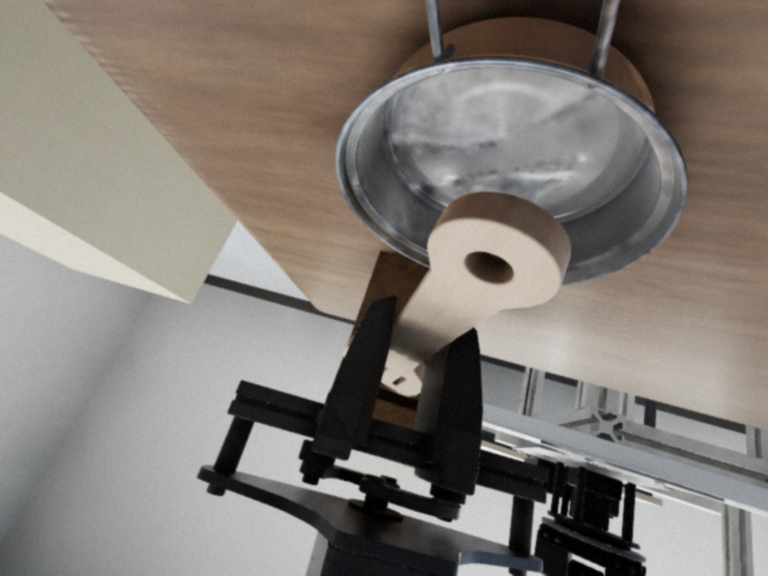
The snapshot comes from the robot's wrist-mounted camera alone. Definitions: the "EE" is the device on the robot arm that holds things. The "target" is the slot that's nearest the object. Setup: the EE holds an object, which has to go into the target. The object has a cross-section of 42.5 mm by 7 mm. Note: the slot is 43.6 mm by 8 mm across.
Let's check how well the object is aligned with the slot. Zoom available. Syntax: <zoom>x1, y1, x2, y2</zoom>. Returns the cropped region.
<zoom>260, 250, 470, 460</zoom>
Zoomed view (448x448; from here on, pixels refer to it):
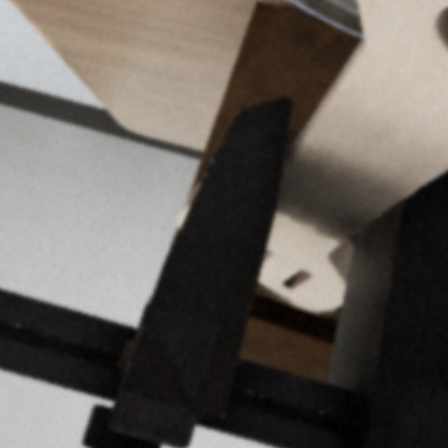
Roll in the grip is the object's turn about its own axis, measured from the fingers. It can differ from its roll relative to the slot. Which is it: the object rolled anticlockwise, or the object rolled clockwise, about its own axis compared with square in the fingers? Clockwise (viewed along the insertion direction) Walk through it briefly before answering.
Across its leading end, its midline runs from (189, 226) to (311, 297)
Square in the fingers, that would run from (182, 241) to (317, 282)
So it's rolled about 13° clockwise
So: Clockwise
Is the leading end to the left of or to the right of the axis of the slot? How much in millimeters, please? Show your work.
Leading end at (250, 262), slot at (275, 307)
Gap along the axis ≈ 5.0 mm
Pushed straight in, it lands at (248, 264)
Its miss has a component of 26.5 px to the left
Scale that way ≈ 3.83 px/mm
Offset = 26.5 / 3.83 = 6.9 mm
So: Left, 6.9 mm
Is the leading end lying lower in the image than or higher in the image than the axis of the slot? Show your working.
Leading end at (250, 262), slot at (275, 307)
Gap along the axis ≈ 5.0 mm
Pushed straight in, it lands at (248, 264)
Its miss has a component of 43.2 px toward the top of the picture
Scale that way ≈ 3.97 px/mm
Offset = 43.2 / 3.97 = 10.9 mm
So: Higher
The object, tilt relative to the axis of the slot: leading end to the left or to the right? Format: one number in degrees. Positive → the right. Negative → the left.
-4
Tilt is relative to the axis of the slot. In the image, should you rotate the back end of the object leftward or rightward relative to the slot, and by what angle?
Leftward, 4°
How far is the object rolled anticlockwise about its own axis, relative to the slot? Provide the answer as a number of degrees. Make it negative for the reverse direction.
-11
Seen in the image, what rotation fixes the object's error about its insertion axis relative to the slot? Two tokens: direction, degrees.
anticlockwise 11
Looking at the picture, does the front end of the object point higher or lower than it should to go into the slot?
lower
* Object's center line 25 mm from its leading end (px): (267, 244)
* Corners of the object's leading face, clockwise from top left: (195, 215), (317, 285), (305, 310), (182, 238)
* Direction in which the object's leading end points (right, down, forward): [-0.17, 0.37, 0.91]
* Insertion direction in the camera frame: [-0.10, 0.34, 0.94]
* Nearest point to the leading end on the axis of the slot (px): (277, 306)
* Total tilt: 5 deg
